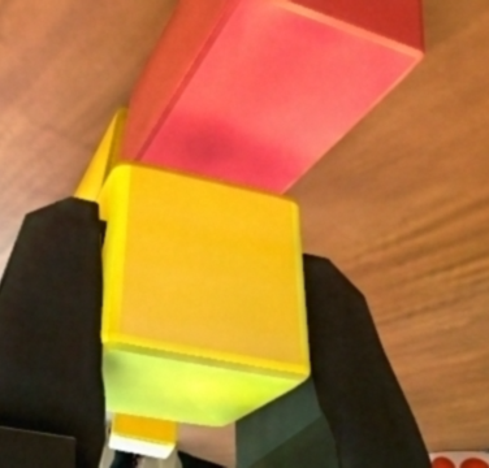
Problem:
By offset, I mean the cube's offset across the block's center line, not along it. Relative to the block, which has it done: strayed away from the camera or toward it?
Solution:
away
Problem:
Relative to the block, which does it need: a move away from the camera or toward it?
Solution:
toward
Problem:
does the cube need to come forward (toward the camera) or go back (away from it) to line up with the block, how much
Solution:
forward, 2.2 mm
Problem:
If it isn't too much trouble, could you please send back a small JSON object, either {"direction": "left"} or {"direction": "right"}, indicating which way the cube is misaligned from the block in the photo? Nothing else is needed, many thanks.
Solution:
{"direction": "left"}
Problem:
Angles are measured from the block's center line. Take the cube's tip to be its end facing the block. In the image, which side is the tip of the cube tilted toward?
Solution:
Left
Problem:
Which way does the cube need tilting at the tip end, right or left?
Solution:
Right
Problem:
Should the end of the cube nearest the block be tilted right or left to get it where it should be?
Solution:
right
